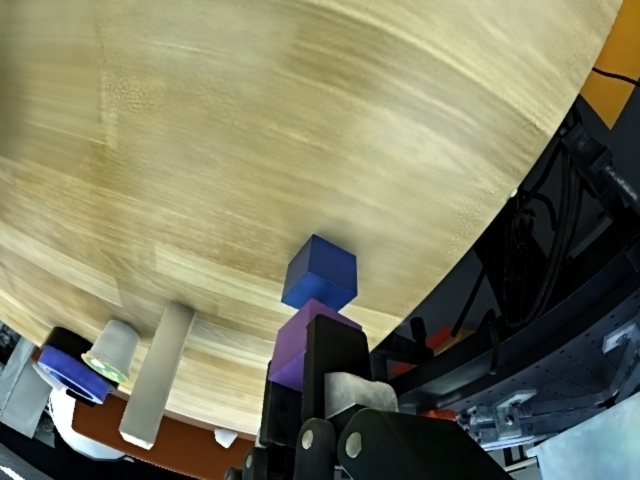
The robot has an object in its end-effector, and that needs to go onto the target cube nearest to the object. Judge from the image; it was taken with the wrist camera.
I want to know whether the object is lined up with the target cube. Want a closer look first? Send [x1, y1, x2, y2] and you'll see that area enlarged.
[270, 240, 440, 410]
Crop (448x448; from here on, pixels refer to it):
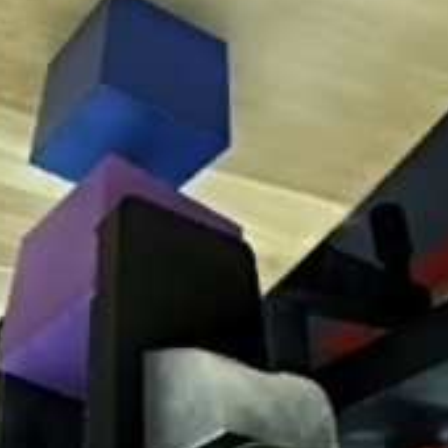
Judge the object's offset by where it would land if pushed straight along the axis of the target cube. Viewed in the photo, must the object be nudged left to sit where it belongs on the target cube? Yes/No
Yes
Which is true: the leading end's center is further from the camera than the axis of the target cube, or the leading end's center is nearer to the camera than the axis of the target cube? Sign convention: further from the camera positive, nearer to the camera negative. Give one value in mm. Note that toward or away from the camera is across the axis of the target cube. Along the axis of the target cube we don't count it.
1
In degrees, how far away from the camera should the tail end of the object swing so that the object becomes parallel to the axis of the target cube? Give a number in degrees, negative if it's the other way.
8
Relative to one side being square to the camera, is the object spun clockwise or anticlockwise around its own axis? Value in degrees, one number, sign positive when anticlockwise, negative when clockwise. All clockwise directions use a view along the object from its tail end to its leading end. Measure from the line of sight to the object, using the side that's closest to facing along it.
-33
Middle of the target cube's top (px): (126, 156)
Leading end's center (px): (130, 233)
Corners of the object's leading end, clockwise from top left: (20, 237), (110, 149), (244, 225), (146, 300)
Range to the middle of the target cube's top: 13.3 cm
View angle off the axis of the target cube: 51 degrees
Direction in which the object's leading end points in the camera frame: [0.06, -0.52, 0.85]
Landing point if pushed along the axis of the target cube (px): (135, 160)
